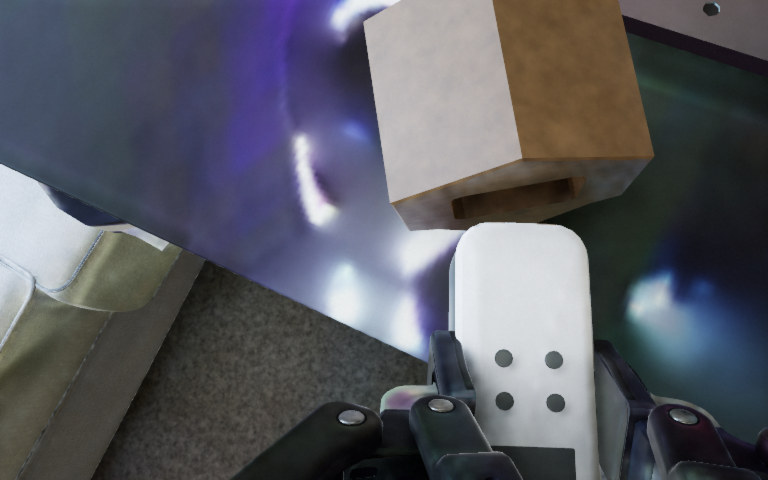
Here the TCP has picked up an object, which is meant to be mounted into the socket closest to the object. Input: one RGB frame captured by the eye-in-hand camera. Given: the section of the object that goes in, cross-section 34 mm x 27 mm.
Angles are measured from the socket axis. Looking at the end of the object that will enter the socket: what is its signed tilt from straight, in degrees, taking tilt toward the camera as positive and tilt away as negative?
-8°

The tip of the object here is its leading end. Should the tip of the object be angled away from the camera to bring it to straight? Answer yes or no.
no

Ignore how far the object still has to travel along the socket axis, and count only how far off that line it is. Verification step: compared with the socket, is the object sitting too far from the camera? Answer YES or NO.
NO

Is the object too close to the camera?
Yes.

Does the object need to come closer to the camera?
No.

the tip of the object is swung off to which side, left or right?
right

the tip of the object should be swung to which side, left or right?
left

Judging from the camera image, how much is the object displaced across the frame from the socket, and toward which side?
2.3 mm toward the left
